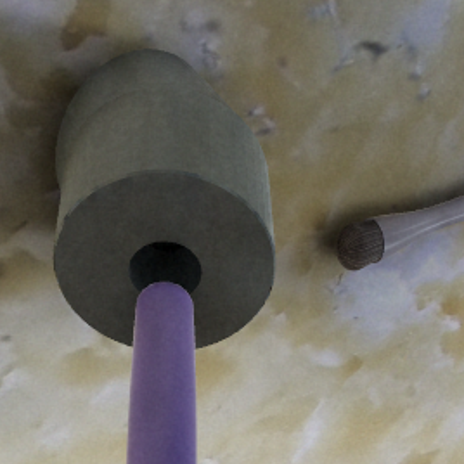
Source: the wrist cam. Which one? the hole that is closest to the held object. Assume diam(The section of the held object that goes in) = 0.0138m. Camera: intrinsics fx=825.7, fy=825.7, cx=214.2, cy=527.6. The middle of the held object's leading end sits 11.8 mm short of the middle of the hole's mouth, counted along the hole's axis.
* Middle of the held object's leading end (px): (165, 290)
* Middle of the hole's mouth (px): (165, 272)
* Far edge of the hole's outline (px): (164, 301)
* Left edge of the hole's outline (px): (128, 270)
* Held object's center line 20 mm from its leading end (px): (163, 362)
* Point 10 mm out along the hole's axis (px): (164, 300)
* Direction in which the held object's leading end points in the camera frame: [-0.01, -0.91, 0.42]
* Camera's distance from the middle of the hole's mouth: 20.7 cm
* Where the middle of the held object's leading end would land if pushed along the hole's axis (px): (165, 256)
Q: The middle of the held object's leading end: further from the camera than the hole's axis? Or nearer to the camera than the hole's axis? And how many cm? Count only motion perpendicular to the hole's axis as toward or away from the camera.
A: 0.5 cm nearer
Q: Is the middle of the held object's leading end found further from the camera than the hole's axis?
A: No
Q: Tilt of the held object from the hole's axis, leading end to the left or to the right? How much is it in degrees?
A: 0°
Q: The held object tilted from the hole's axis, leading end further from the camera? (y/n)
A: No
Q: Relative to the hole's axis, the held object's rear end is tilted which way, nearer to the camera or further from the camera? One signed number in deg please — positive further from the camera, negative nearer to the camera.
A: 9
